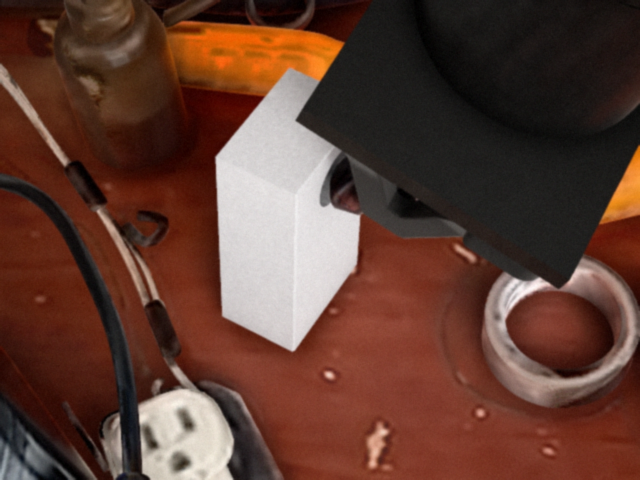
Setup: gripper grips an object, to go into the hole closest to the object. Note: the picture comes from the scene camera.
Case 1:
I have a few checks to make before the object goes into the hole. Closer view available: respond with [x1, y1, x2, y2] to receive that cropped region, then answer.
[280, 120, 400, 240]
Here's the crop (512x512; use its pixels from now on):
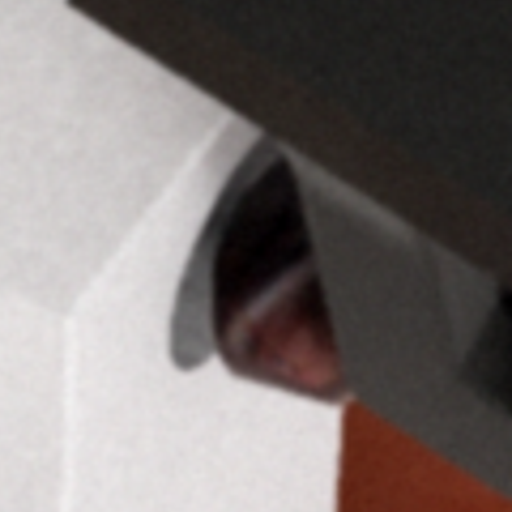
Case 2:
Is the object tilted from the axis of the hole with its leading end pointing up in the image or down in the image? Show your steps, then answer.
Leading end at (256, 254)
10 mm back along its center line: (394, 297)
If it were straight, that would be at (391, 316)
The difference has a component of 18.9 px up in the image
At about 15.56 px/mm, that's 18.9 / 15.56 = 1.2 mm
Its tail end leans asin(1.2 / 10) = 7° that way, so its leading end points down in the image
So: down
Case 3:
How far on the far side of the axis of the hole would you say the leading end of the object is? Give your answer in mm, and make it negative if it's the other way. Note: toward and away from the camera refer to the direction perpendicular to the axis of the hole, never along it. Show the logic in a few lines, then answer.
Leading end at (256, 254), hole at (242, 240)
Gap along the axis ≈ 1.7 mm
Pushed straight in, it lands at (233, 243)
Its miss has a component of 7.5 px toward the camera
Scale that way ≈ 4.59 px/mm
Offset = 7.5 / 4.59 = 1.6 mm
So: -1.6
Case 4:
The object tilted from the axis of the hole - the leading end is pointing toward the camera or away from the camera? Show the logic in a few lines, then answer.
If it were straight, the object would be seen about 73° from end-on
It's seen about 68° from end-on
Its tail end leans 73 - 68 = 5° toward the camera, so its leading end points away from the camera
So: away
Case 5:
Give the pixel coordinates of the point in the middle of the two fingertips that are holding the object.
(477, 330)
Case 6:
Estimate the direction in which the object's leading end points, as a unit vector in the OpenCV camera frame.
[-0.88, -0.29, 0.37]
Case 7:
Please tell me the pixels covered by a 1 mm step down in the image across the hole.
15.4
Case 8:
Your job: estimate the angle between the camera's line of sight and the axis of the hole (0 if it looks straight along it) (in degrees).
73
